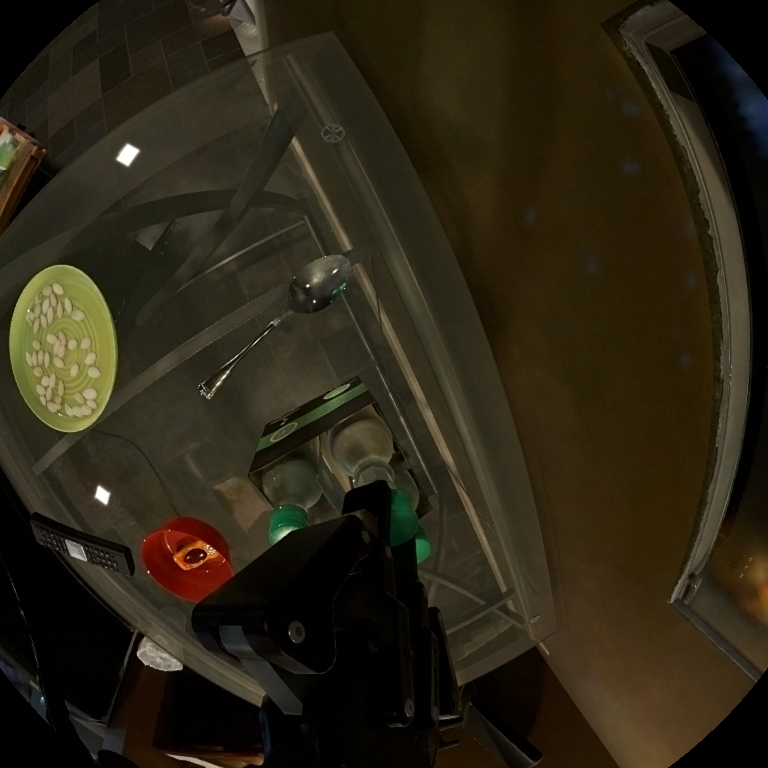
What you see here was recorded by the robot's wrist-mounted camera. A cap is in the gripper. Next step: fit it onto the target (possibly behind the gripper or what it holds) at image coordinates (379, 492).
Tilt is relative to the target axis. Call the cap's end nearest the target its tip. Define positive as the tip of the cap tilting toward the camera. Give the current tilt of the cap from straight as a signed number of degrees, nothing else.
3.8
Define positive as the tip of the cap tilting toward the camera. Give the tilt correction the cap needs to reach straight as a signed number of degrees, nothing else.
-3.8
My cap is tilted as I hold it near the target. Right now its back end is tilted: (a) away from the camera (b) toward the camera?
a
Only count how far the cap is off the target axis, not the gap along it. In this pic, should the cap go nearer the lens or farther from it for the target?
Farther
